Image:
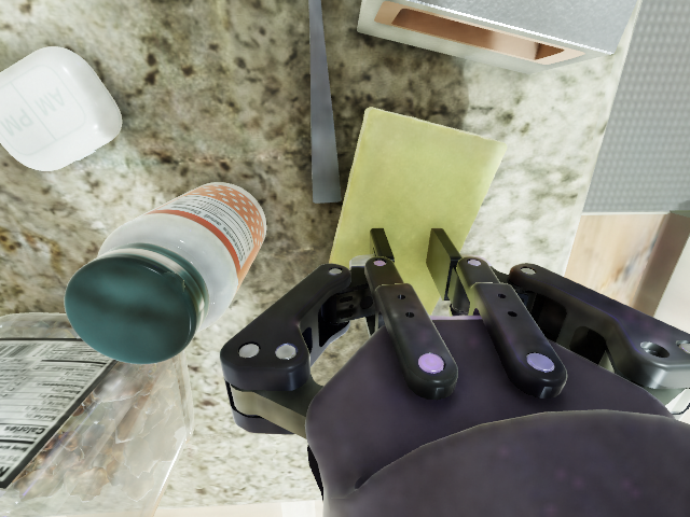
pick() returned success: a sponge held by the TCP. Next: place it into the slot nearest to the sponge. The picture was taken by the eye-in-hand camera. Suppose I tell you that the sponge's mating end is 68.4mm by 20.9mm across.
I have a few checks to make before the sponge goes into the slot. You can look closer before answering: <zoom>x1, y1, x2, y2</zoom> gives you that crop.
<zoom>260, 0, 670, 410</zoom>
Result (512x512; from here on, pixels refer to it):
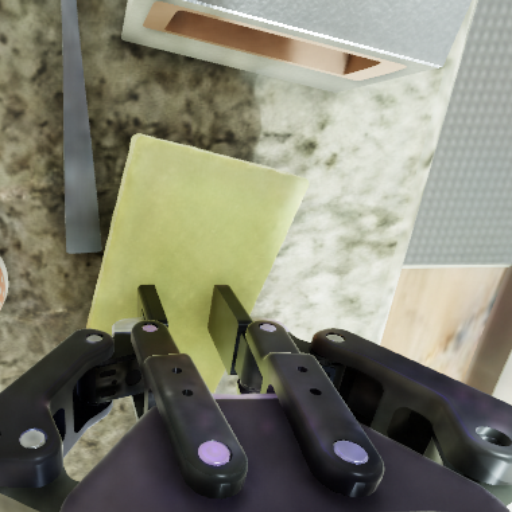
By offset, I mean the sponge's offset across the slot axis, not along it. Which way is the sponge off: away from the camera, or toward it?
away
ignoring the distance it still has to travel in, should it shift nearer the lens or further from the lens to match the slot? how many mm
nearer the lens, 5 mm
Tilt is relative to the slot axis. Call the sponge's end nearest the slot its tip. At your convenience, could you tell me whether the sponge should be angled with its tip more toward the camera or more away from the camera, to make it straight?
Away
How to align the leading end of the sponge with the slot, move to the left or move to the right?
right
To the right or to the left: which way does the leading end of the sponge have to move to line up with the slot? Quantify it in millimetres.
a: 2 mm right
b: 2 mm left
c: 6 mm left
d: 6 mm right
d
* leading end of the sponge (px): (221,154)
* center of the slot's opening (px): (269,45)
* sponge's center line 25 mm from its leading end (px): (199,218)
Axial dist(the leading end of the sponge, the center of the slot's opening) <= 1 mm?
no
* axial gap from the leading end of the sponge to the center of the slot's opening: 36 mm
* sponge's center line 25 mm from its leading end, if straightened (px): (202,219)
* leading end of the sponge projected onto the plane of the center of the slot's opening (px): (251,47)
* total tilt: 6.4°
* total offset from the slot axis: 7 mm
